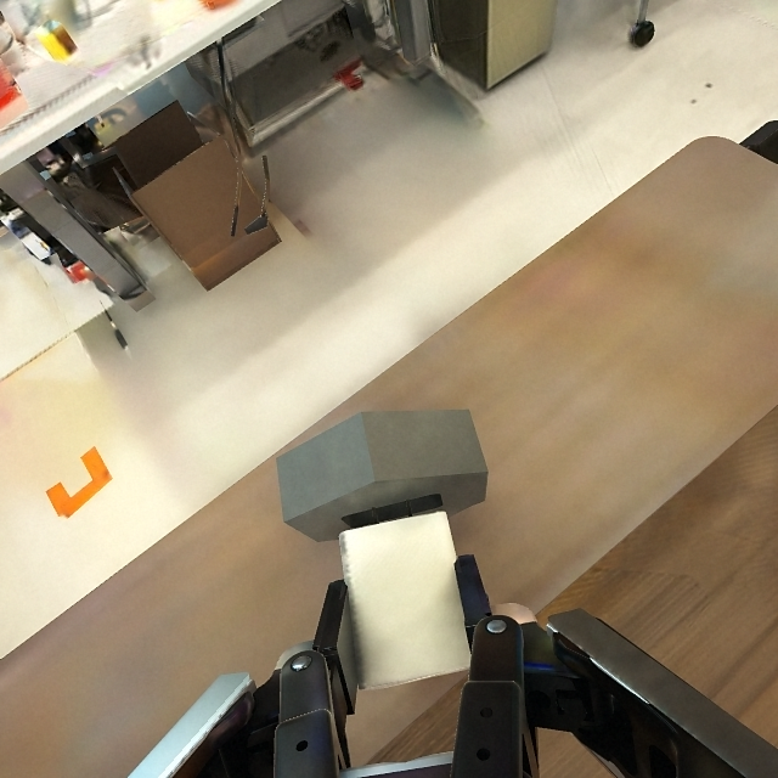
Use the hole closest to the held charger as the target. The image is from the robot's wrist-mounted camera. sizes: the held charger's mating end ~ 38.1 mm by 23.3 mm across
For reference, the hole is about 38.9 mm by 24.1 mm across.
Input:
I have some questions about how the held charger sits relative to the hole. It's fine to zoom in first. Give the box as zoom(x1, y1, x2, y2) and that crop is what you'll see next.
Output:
zoom(200, 380, 550, 730)
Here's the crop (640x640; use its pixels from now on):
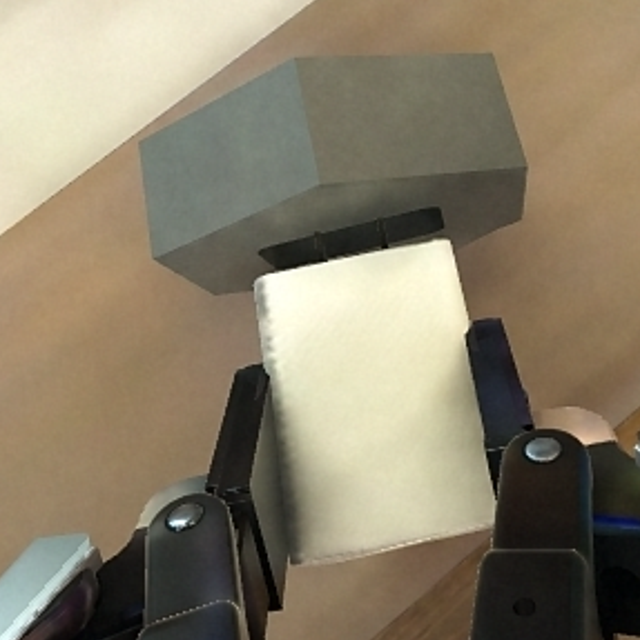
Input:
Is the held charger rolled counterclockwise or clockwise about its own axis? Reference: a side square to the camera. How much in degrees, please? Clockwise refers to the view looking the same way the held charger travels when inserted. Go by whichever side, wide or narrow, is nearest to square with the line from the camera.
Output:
4 deg counterclockwise
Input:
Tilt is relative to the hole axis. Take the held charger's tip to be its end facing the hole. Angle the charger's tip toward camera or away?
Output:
toward
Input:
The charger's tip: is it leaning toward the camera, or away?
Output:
away
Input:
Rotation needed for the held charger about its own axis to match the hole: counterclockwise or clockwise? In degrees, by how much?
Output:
2 deg counterclockwise
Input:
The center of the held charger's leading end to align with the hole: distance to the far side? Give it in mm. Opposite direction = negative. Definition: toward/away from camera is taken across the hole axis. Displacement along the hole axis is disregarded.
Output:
12
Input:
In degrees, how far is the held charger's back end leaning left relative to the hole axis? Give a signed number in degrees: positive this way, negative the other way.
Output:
1
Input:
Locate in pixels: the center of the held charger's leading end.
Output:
(349, 228)
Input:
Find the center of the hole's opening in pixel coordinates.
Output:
(354, 239)
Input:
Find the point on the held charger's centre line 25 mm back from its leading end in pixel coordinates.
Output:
(372, 355)
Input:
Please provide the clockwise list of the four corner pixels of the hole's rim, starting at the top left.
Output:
(253, 250), (439, 204), (445, 230), (278, 271)
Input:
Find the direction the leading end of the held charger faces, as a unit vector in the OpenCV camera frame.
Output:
[-0.18, -0.84, 0.51]
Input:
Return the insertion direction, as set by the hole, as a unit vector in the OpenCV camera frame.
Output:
[-0.21, -0.87, 0.44]
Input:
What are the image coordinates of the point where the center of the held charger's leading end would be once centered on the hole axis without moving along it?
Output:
(354, 241)
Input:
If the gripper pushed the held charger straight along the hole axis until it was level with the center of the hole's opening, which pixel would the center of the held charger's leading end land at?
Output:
(348, 226)
